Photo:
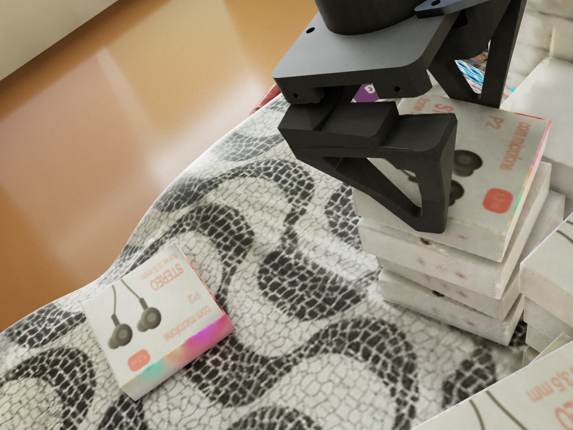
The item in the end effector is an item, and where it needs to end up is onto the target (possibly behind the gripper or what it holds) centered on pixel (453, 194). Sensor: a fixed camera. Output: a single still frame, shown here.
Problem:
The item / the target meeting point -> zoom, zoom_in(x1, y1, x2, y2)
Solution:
zoom_in(253, 0, 573, 320)
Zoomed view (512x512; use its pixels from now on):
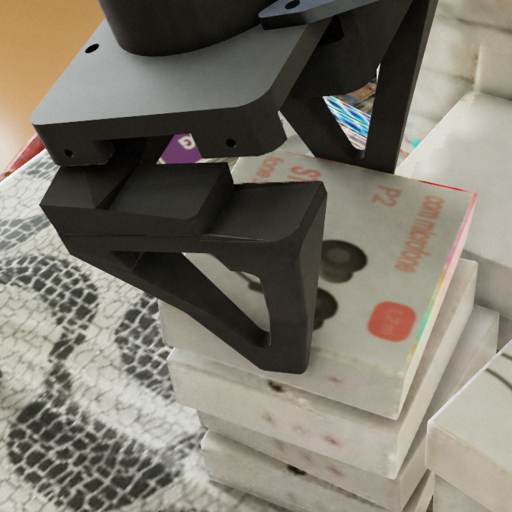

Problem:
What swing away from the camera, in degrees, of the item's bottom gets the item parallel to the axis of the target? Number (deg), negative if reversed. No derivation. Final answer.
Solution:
-3.2

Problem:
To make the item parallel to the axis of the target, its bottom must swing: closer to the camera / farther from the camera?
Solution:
Closer

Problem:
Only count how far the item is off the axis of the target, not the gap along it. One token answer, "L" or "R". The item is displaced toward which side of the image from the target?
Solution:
L

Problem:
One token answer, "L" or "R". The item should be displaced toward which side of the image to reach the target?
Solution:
R

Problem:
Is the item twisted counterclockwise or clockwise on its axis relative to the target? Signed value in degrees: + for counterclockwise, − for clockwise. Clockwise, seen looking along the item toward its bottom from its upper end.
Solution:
3.3

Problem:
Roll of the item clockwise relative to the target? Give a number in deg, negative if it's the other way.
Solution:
-3.3

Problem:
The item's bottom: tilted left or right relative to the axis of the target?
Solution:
Left

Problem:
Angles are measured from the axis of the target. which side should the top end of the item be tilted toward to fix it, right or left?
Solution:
left

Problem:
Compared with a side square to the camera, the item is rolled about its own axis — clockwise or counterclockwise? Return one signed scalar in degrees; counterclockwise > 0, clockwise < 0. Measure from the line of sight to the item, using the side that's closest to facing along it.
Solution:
-16.2

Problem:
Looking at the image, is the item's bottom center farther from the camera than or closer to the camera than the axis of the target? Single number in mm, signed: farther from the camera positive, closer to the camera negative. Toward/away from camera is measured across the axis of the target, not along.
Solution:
0
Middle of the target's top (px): (320, 310)
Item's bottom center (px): (315, 292)
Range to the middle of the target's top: 32.5 cm
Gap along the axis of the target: 9 mm
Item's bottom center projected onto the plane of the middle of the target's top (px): (316, 311)
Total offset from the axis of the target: 1 mm
